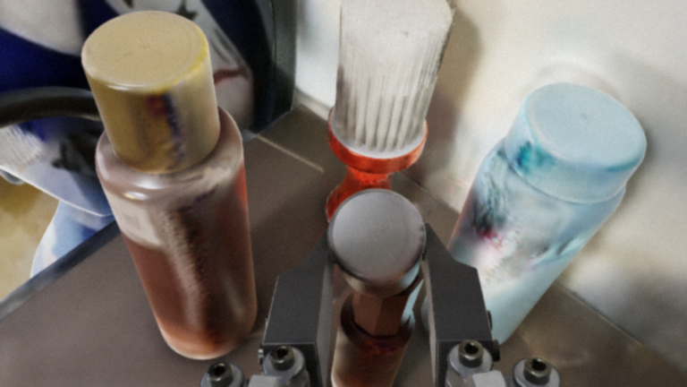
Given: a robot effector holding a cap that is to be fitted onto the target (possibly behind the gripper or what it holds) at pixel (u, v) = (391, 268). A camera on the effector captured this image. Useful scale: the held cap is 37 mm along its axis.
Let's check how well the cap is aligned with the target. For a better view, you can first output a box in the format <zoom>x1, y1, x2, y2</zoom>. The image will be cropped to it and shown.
<zoom>270, 167, 490, 387</zoom>
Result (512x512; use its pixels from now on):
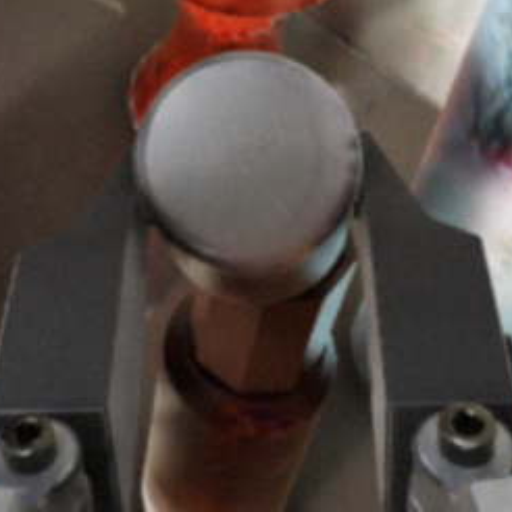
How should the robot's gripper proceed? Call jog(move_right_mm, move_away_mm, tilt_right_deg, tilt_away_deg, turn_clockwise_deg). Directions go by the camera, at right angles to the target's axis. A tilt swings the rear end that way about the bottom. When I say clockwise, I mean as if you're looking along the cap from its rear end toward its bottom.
jog(5.4, 0.4, 4, 22, 0)
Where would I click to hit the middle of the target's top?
(283, 237)
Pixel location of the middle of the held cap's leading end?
(254, 211)
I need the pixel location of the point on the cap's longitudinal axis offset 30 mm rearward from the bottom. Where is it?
(244, 166)
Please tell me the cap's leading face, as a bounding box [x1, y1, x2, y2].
[161, 121, 348, 304]
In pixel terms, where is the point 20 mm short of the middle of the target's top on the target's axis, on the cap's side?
(303, 167)
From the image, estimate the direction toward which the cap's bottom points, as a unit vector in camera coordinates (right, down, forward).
[0.10, 0.31, 0.95]
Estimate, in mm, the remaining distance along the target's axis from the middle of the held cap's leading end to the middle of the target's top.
6 mm
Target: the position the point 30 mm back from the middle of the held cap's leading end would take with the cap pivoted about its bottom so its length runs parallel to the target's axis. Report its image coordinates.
(282, 95)
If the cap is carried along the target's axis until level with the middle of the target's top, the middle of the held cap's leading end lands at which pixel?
(249, 230)
